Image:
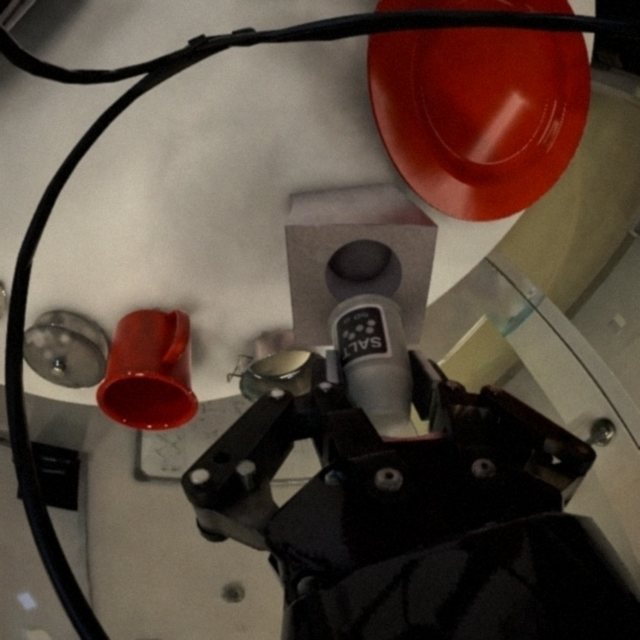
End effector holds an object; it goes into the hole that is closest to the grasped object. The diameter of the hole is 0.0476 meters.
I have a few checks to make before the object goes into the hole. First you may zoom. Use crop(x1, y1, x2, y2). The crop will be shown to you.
crop(160, 180, 490, 510)
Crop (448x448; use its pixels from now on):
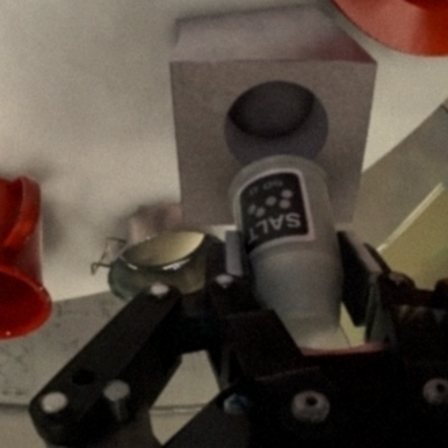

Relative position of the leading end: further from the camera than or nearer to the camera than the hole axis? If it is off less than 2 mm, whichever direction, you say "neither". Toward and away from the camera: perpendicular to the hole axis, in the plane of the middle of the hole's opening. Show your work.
Leading end at [279, 193], hole at [276, 130]
Gap along the axis ≈ 16.9 mm
Pushed straight in, it lands at [276, 173]
Its miss has a component of 42.4 px further from the camera
Scale that way ≈ 1.87 px/mm
Offset = 42.4 / 1.87 = 22.7 mm
Answer: further

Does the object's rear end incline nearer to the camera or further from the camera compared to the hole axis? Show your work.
If it were straight, the object would be seen about 36° from end-on
It's seen about 43° from end-on
Its rear end leans 43 - 36 = 7° further from the camera, so its leading end points nearer to the camera
Answer: further

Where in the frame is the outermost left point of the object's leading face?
[228, 203]

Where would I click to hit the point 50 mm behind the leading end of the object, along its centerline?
[293, 286]

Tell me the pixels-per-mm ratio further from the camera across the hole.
2.0

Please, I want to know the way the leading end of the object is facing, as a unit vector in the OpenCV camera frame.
[-0.01, -0.67, 0.74]

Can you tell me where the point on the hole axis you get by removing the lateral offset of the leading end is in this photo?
[280, 148]
